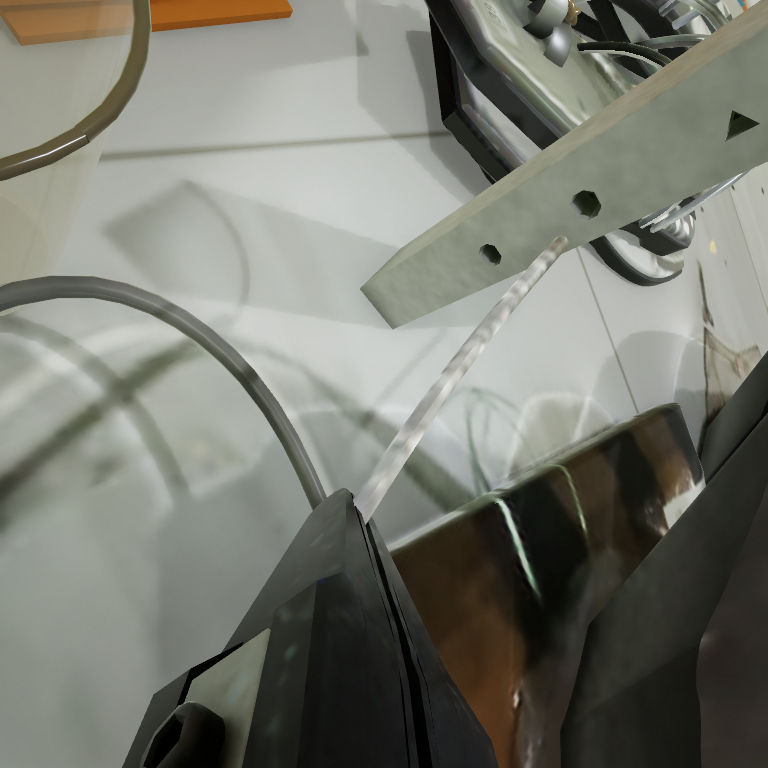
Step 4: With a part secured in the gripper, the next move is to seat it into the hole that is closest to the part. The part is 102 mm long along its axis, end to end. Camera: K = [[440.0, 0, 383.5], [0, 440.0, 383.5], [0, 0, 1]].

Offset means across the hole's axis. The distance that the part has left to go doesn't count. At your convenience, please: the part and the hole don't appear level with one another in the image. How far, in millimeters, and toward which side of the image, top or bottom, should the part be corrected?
Toward the top, 3.5 mm
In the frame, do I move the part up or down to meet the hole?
up
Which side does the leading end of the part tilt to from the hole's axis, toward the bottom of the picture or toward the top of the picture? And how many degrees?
Up, 1 degree
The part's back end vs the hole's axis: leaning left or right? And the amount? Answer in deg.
Left, 1 degree
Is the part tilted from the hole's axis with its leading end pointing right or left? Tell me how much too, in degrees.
Right, 1 degree
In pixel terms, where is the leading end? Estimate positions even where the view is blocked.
(561, 241)
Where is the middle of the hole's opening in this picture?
(585, 205)
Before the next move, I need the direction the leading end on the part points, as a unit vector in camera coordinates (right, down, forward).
[0.56, -0.67, 0.49]
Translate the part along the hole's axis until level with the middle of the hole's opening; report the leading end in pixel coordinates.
(578, 216)
